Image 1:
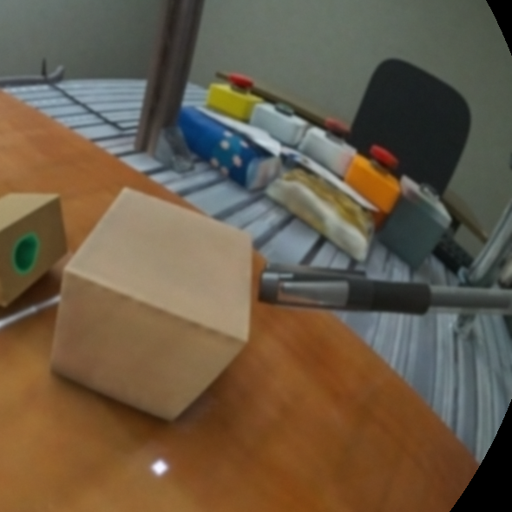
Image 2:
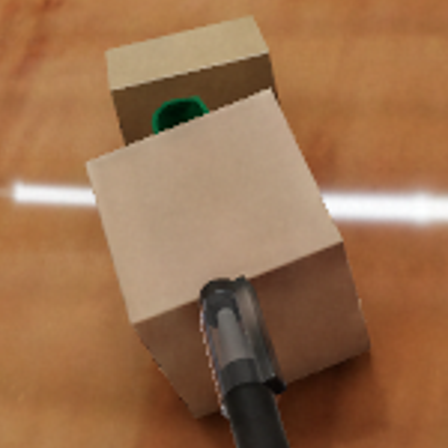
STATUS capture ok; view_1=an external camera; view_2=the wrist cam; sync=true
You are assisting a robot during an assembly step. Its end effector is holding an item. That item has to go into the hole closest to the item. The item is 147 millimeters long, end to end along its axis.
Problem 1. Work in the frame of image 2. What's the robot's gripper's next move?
It's lined up and straight, so guide it straight in.
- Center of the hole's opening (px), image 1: (26, 252)
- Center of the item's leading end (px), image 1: (259, 282)
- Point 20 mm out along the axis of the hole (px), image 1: (64, 258)
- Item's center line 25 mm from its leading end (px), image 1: (327, 289)
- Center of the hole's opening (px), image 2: (180, 119)
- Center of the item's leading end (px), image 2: (223, 292)
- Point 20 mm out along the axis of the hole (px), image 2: (187, 148)
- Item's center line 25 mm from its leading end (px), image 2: (242, 355)
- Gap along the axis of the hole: 97 mm
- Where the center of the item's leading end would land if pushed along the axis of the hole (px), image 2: (180, 119)
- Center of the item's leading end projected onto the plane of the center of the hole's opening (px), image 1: (26, 252)
